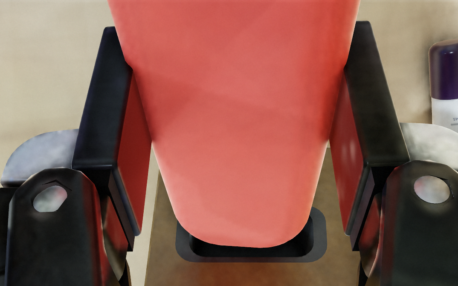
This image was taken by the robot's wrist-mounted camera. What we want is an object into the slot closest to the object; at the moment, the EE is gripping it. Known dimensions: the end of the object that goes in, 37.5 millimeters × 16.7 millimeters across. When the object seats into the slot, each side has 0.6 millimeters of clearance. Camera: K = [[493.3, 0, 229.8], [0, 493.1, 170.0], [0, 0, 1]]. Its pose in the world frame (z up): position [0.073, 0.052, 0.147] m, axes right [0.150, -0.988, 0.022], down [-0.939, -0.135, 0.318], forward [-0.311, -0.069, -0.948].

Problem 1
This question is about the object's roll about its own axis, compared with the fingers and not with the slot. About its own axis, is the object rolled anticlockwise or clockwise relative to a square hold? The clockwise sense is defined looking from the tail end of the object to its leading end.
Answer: clockwise
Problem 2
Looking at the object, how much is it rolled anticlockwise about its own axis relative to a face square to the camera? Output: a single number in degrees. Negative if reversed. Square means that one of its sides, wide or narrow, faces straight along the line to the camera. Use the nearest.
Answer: -7
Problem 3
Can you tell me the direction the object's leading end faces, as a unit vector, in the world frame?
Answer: [-0.81, -0.18, -0.56]
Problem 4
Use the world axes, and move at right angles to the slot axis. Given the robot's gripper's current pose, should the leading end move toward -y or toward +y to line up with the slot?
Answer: -y
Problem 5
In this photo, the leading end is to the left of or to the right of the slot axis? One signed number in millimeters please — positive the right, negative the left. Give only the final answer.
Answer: -3
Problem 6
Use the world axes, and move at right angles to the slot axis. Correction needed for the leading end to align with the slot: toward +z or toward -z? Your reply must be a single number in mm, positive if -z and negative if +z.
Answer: 3
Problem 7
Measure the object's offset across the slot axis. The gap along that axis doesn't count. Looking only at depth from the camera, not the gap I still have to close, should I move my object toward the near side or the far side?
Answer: Toward the far side.
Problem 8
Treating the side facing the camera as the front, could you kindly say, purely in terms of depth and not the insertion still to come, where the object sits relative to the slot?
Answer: In front of it
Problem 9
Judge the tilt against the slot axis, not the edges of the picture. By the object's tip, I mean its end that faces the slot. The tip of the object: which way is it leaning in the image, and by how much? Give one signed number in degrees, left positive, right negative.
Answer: -3°
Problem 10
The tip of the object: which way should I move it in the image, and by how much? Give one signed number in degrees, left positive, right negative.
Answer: 3°
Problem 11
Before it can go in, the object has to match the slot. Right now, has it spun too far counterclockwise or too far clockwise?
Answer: clockwise
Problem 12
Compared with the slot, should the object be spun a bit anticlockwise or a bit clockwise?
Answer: anticlockwise
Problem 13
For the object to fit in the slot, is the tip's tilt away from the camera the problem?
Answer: Yes
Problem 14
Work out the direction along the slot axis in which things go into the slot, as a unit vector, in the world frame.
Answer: [-0.87, -0.13, -0.48]
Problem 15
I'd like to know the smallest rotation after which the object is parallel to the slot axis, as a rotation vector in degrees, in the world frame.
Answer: [1, 6, -3]
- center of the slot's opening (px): [252, 232]
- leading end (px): [243, 227]
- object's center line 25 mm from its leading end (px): [240, 177]
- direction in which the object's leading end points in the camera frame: [0.04, 0.61, 0.79]
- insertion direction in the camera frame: [-0.01, 0.68, 0.73]
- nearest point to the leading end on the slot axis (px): [253, 219]
